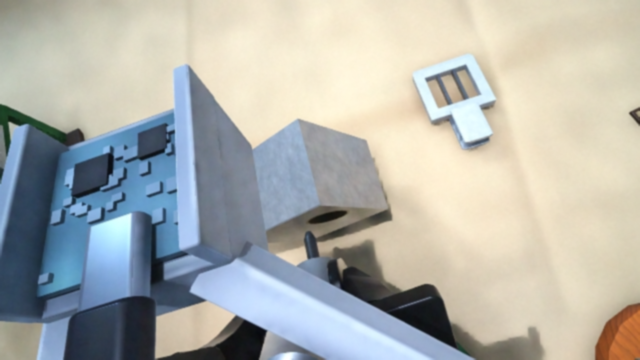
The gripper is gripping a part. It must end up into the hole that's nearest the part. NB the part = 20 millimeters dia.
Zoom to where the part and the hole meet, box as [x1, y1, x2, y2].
[250, 160, 390, 300]
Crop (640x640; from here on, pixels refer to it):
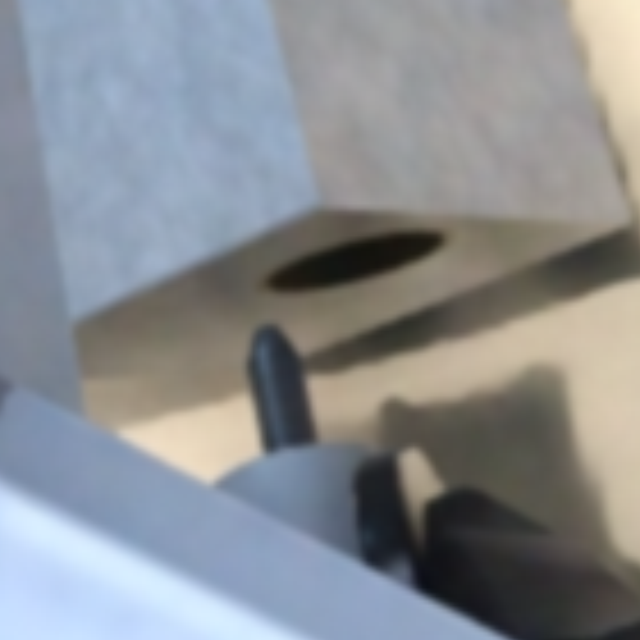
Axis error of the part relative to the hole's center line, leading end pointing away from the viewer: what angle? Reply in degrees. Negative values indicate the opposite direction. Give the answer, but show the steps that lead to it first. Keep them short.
If it were straight, the part would be seen about 79° from end-on
It's seen about 66° from end-on
Its back end leans 79 - 66 = 13° toward the viewer, so its leading end points away from the viewer
Answer: 13
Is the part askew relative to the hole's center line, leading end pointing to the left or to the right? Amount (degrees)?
right, 1°
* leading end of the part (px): [266, 328]
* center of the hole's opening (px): [355, 262]
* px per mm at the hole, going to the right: 8.8
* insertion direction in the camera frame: [-0.24, -0.92, 0.31]
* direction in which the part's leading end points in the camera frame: [-0.21, -0.83, 0.52]
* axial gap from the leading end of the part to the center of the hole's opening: 5.8 mm
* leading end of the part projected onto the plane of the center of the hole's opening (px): [254, 279]
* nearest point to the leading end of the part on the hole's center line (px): [368, 310]
